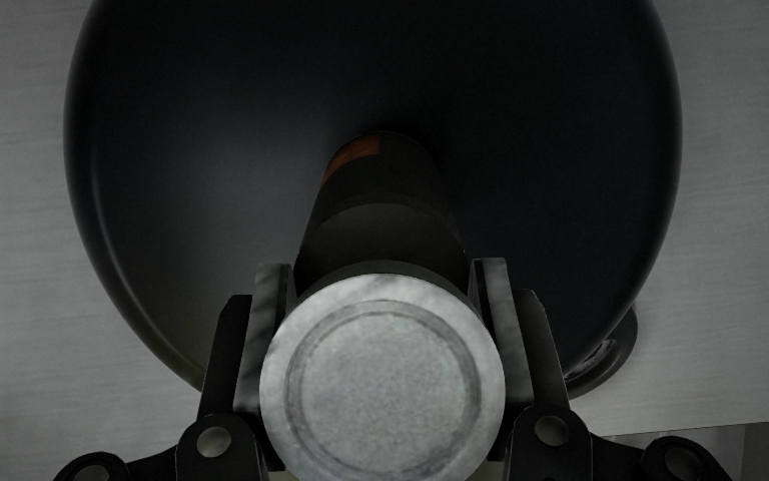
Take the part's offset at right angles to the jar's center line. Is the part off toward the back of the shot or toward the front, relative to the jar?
Toward the back
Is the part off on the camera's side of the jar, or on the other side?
the other side
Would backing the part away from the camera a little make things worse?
Yes
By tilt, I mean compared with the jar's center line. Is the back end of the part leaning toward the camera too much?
Yes
